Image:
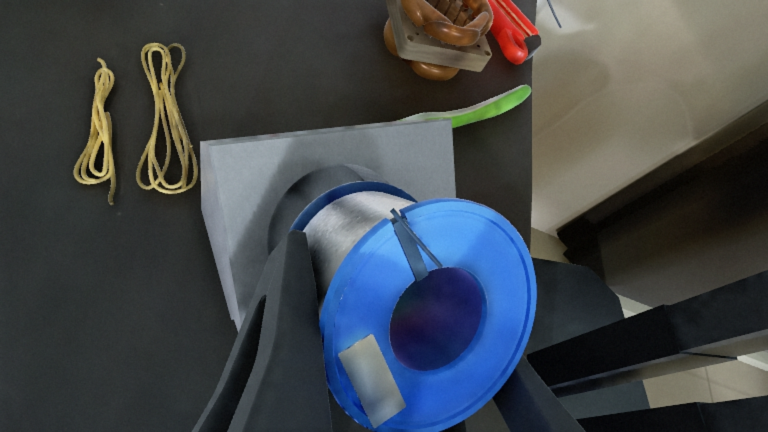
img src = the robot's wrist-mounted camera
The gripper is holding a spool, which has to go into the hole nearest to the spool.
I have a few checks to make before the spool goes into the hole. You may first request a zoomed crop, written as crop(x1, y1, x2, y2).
crop(180, 60, 500, 380)
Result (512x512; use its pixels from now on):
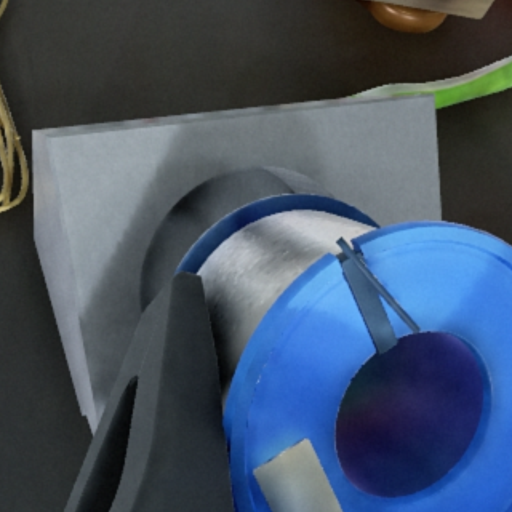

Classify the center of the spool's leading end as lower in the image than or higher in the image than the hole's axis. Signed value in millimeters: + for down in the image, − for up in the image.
2

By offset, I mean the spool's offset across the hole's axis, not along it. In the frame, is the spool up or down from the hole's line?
It's down from the line in the frame.

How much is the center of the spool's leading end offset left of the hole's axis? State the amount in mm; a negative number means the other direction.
3

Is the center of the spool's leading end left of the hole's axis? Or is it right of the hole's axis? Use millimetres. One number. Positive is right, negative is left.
-3
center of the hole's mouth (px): (260,285)
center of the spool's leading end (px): (292,326)
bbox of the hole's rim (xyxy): [139, 166, 363, 398]
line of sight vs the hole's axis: 24°
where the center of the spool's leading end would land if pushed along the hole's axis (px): (247,295)
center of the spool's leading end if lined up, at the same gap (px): (306,313)
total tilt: 1°
